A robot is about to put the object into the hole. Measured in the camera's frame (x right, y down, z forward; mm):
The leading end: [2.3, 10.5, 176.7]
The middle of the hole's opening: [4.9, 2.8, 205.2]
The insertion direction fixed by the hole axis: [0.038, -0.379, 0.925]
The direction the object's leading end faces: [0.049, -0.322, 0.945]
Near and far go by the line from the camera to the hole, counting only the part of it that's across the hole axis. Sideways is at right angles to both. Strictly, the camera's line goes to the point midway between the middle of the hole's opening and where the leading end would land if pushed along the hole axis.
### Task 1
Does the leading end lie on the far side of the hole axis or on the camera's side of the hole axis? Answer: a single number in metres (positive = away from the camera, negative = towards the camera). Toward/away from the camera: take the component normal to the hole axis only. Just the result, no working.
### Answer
-0.0037

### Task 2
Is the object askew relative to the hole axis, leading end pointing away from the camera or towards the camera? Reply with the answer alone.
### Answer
Away

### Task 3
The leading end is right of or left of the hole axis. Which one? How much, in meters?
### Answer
Left, 0.0016 m

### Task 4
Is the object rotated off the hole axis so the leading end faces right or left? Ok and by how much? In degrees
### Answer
Right, 1°
